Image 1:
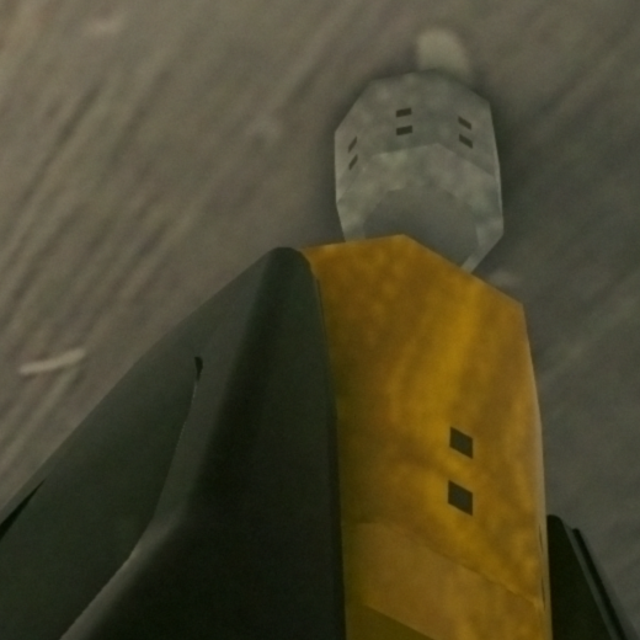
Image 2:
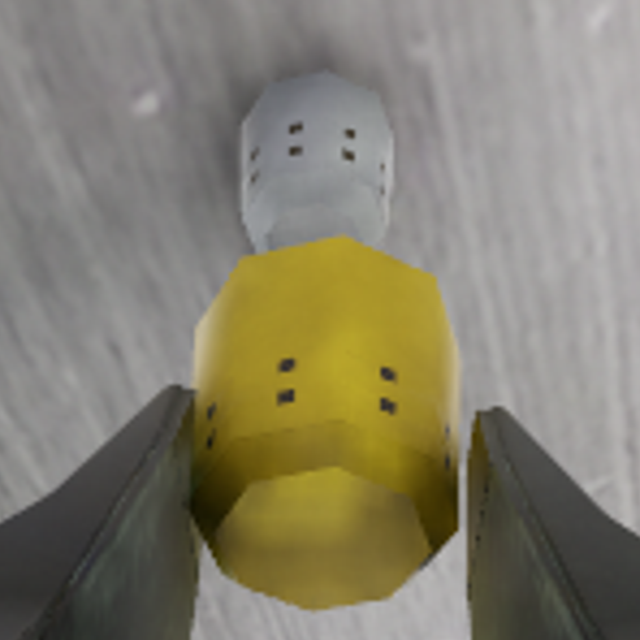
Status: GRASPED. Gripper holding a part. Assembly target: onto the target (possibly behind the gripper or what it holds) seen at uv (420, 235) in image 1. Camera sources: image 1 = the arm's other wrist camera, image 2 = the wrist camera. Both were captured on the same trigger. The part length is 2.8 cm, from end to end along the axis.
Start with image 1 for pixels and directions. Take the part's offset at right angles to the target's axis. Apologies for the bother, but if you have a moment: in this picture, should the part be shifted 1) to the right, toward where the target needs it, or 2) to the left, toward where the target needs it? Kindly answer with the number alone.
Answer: 1
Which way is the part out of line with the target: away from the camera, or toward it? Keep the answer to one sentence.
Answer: It is out of line away from the camera.
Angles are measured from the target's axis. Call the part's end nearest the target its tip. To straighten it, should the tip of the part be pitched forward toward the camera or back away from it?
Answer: The tip should be pitched back away from the camera.
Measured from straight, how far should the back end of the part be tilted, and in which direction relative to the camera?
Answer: 3°, toward the camera
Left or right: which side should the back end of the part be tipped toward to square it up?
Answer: Right
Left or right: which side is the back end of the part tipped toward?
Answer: Left
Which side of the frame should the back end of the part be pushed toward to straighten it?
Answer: Right
